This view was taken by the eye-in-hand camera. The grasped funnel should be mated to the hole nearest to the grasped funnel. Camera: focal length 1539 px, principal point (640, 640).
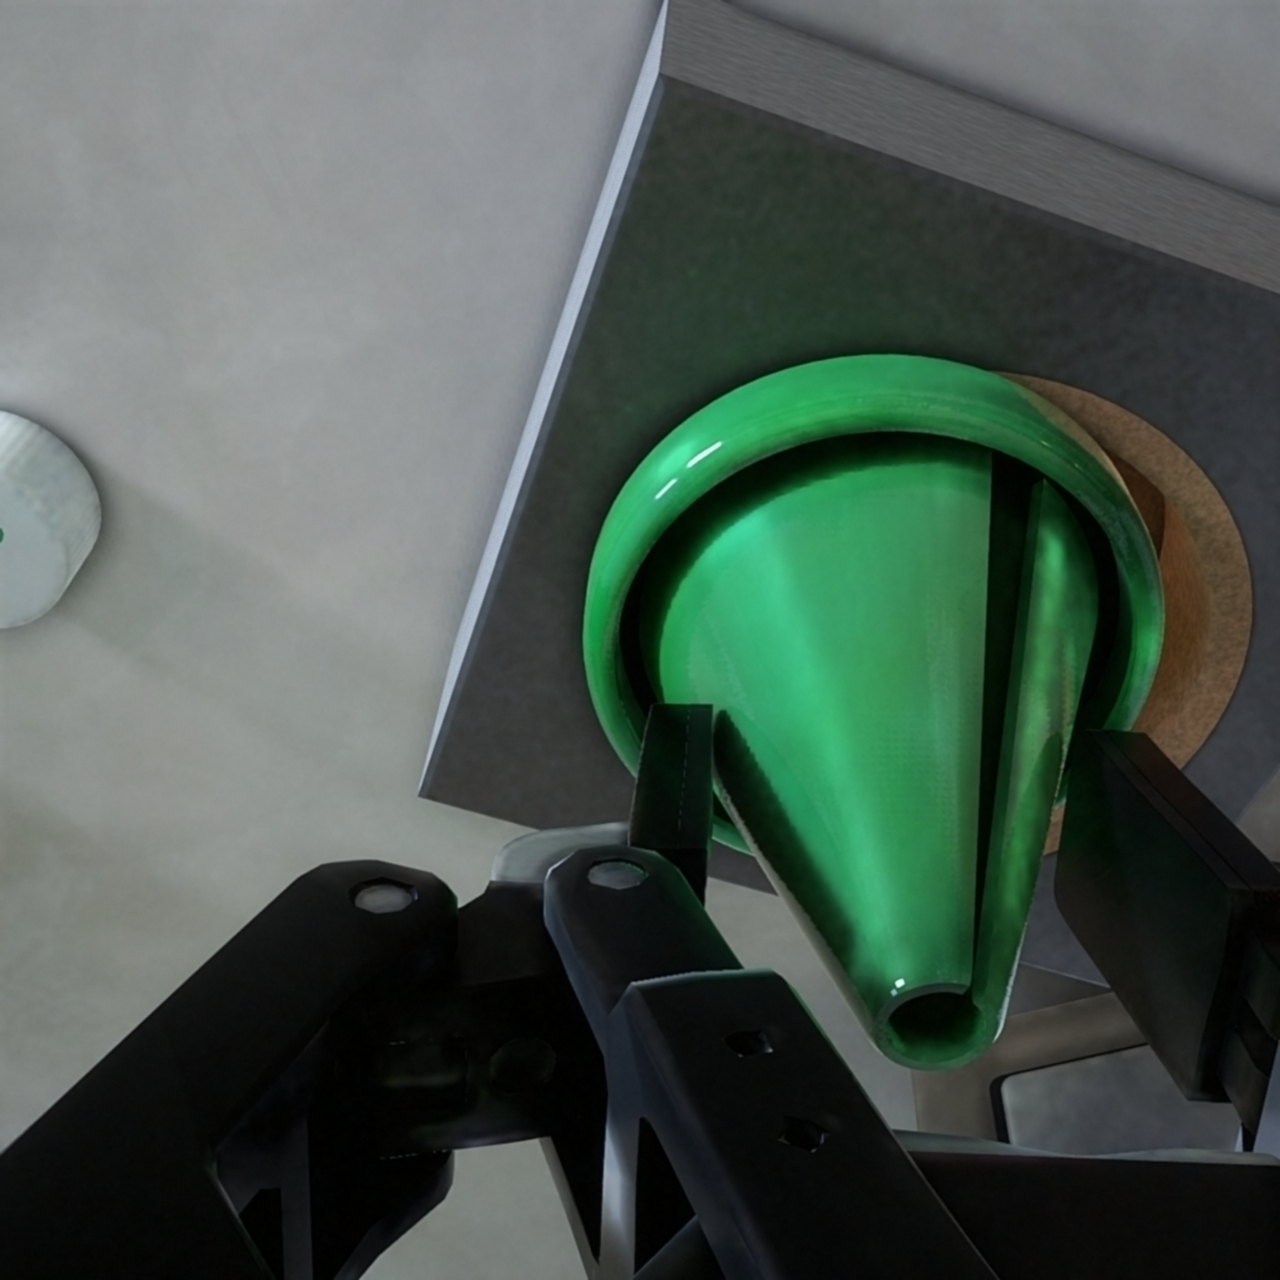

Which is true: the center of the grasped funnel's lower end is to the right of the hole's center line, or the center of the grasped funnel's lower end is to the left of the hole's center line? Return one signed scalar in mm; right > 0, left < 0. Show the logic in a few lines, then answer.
Leading end at (863, 612), hole at (927, 653)
Gap along the axis ≈ 2.1 mm
Pushed straight in, it lands at (862, 603)
Its miss has a component of 57.2 px left
Scale that way ≈ 7.88 px/mm
Offset = 57.2 / 7.88 = 7.3 mm
Answer: -7.3
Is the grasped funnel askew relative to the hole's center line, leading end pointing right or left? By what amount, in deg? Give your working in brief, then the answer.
Leading end at (863, 612)
50 mm back along its center line: (910, 882)
If it were straight, that would be at (898, 899)
The difference has a component of 14.4 px right
At about 10.16 px/mm, that's 14.4 / 10.16 = 1.4 mm
Its back end leans asin(1.4 / 50) = 2° that way, so its leading end points left
Answer: Left, 2°
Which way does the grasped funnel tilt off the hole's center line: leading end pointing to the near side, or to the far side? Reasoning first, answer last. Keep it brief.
If it were straight, the grasped funnel would be seen about 35° from end-on
It's seen about 33° from end-on
Its back end leans 35 - 33 = 2° to the near side, so its leading end points to the far side
Answer: Far side
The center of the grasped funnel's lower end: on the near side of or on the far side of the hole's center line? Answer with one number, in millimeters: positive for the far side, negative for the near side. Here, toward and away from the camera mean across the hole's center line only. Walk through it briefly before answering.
Leading end at (863, 612), hole at (927, 653)
Gap along the axis ≈ 2.1 mm
Pushed straight in, it lands at (862, 603)
Its miss has a component of 59.7 px to the near side
Scale that way ≈ 6.29 px/mm
Offset = 59.7 / 6.29 = 9.5 mm
Answer: -9.5
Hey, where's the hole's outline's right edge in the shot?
(1210, 613)
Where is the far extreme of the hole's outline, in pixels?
(954, 849)
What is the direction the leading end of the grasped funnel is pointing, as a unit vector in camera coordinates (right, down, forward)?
[0.03, -0.55, 0.84]
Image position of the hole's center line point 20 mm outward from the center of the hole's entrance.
(945, 753)
